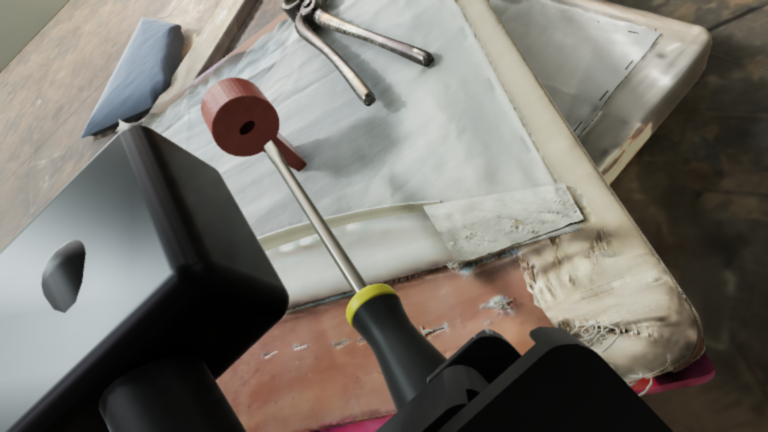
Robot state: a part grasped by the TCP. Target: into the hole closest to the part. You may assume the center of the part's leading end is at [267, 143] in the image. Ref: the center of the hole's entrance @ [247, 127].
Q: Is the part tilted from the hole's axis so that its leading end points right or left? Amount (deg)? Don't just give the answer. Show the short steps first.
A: Leading end at [267, 143]
50 mm back along its center line: [292, 182]
If it were straight, that would be at [293, 182]
The difference has a component of 1.1 px left
At about 1.6 px/mm, that's 1.1 / 1.6 = 0.7 mm
Its back end leans asin(0.7 / 50) = 1° that way, so its leading end points right
So: Right, 1 deg
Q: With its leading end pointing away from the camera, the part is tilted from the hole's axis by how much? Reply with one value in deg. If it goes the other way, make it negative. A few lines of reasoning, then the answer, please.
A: Leading end at [267, 143]
50 mm back along its center line: [292, 182]
If it were straight, that would be at [293, 182]
The difference has a component of 0.8 px toward the camera
At about 1.23 px/mm, that's 0.8 / 1.23 = 0.7 mm
Its back end leans asin(0.7 / 50) = 1° that way, so its leading end points away from the camera
So: 1
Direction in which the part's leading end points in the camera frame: [-0.49, -0.60, 0.64]
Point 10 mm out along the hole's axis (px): [251, 134]
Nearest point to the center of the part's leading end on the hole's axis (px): [259, 146]
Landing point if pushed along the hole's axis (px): [255, 125]
